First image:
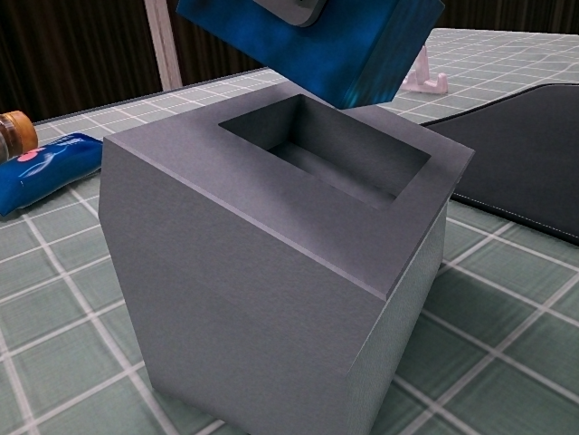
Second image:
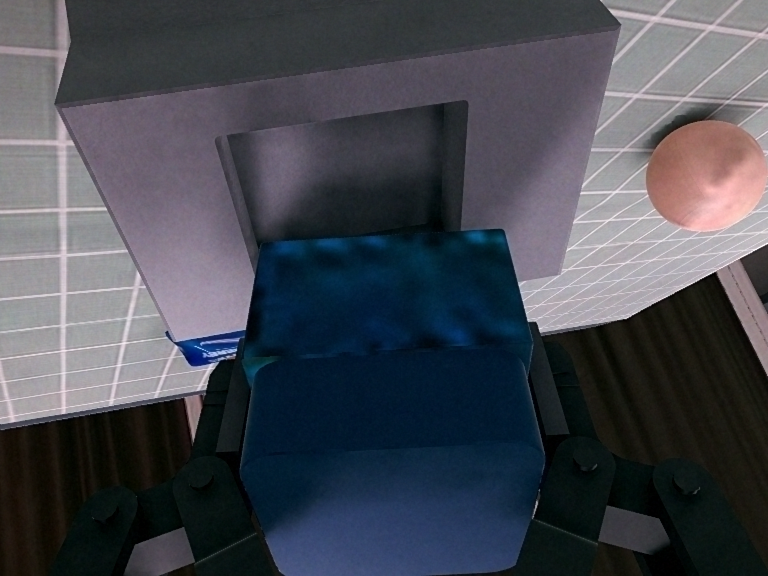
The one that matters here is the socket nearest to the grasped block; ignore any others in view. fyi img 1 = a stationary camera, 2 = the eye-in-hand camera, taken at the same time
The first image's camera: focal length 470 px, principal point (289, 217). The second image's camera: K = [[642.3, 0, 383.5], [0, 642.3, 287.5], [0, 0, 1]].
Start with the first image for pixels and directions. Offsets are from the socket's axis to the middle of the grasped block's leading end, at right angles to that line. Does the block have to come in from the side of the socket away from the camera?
Yes
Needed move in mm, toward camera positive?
3.3 mm
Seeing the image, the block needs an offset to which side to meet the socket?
The right
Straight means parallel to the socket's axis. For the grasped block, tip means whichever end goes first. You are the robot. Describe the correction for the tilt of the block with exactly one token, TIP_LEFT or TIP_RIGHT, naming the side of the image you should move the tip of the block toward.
TIP_RIGHT
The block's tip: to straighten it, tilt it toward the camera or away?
Away, by 6°.
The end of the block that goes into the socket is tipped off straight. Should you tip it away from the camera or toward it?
away
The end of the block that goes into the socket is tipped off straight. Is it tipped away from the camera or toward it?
toward
